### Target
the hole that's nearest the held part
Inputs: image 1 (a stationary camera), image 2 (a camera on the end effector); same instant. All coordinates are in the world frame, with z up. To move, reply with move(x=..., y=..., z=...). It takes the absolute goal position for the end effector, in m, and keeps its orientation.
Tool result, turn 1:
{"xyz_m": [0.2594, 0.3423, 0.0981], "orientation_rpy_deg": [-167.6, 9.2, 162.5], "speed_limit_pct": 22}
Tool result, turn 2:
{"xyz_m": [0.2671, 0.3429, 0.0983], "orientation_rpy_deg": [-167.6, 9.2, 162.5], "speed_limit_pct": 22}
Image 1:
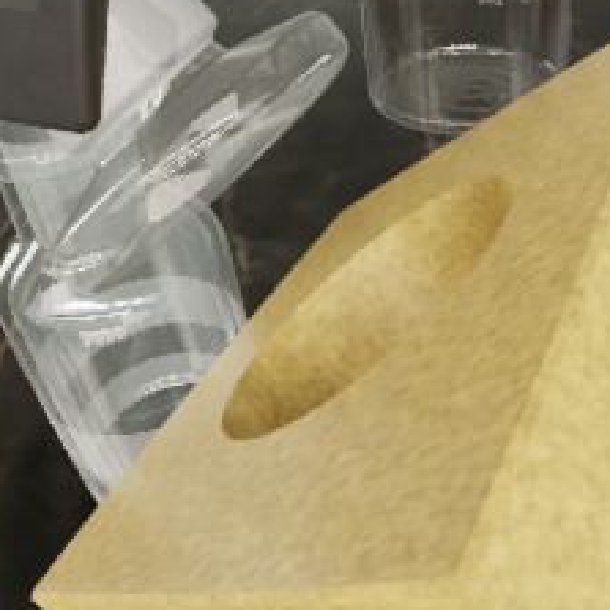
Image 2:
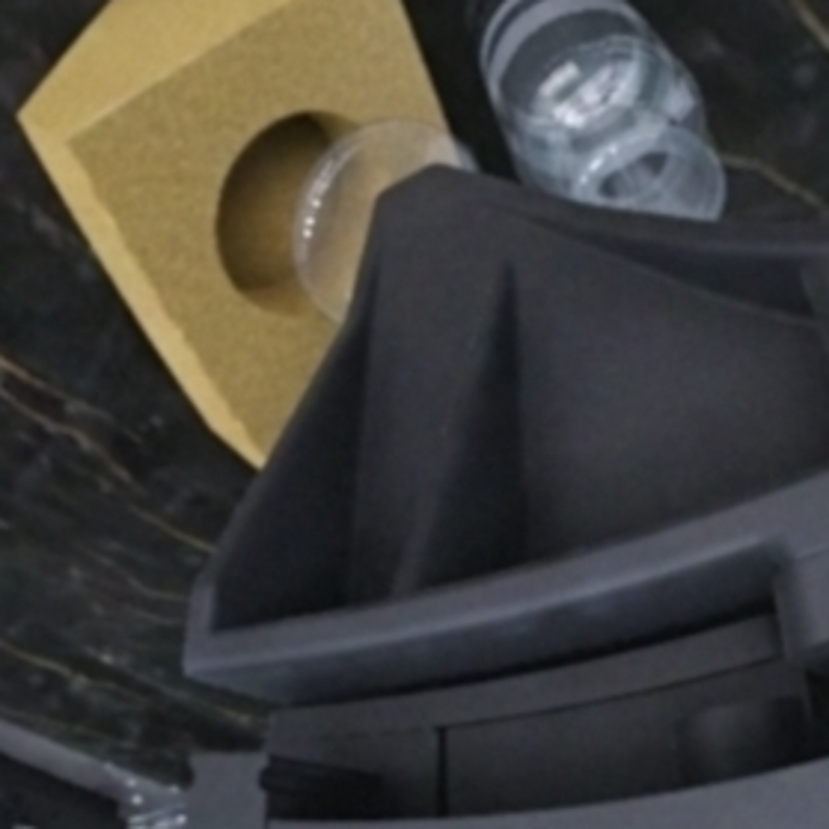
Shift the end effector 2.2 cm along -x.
move(x=0.2451, y=0.3429, z=0.0983)
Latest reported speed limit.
22%
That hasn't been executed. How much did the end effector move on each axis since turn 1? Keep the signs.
[0.0077, 0.0006, 0.0002]
